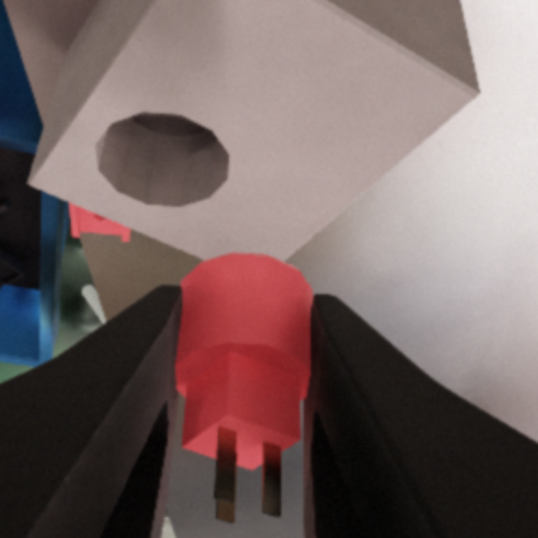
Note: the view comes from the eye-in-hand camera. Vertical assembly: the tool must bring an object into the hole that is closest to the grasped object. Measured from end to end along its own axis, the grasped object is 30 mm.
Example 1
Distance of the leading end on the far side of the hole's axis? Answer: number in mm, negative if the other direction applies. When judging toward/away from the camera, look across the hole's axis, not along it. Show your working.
Leading end at x=246, y=290, hole at x=162, y=162
Gap along the axis ≈ 30.0 mm
Pushed straight in, it lands at x=254, y=131
Its miss has a component of 40.6 px to the near side
Scale that way ≈ 4.49 px/mm
Offset = 40.6 / 4.49 = 9.0 mm
Final answer: -9.0

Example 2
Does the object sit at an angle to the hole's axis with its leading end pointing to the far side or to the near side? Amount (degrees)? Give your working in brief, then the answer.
If it were straight, the object would be seen about 54° from end-on
It's seen about 54° from end-on
Its rear end leans 54 - 54 = 0°
Final answer: 0°
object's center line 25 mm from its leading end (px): x=239, y=473
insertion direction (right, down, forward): [0.05, -0.75, 0.66]
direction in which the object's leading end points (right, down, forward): [0.03, -0.74, 0.67]
